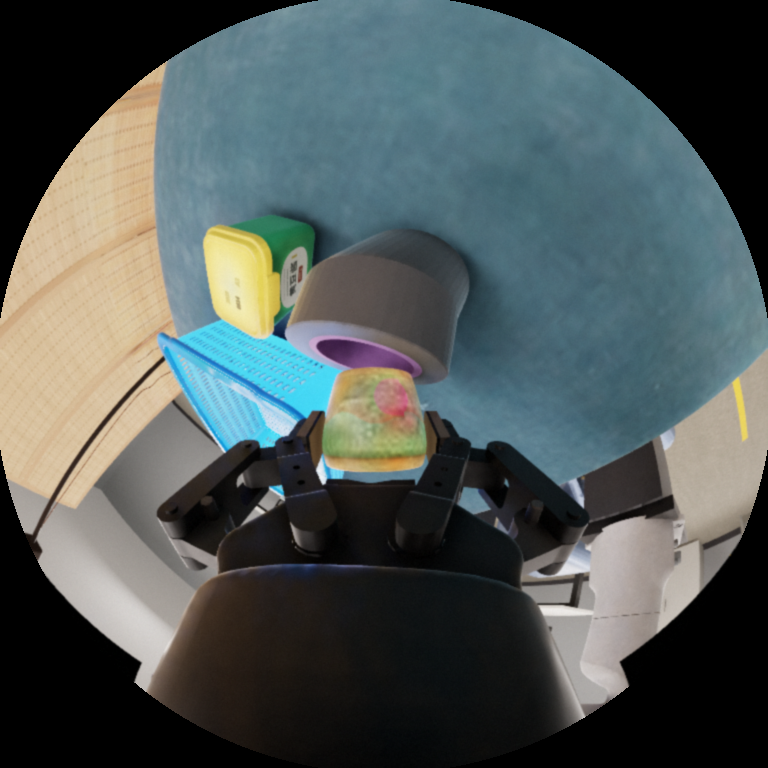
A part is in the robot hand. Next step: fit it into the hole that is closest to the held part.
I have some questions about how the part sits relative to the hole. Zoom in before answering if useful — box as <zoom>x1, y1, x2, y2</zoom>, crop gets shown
<zoom>250, 280, 480, 510</zoom>
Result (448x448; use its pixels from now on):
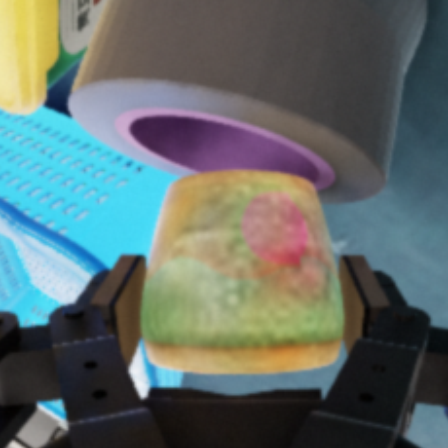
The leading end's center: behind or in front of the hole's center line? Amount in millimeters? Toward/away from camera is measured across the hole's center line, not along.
Can't tell exactly from this view: somewhere between 1.0 mm in front and 9.0 mm behind. A closer look or another angle would help.
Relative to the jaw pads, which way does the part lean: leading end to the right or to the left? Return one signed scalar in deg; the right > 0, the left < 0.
-0.8
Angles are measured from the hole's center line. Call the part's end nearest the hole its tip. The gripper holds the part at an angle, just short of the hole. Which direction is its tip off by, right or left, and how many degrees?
Left, 14.2 degrees
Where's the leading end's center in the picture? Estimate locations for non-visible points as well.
[241, 186]
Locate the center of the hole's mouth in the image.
[223, 156]
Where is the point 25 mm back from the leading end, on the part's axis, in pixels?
[241, 268]
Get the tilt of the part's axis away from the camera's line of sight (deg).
77.9°
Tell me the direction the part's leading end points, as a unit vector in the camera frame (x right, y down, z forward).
[-0.01, -0.98, 0.18]
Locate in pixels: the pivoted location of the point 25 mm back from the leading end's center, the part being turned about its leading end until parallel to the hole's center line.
[221, 265]
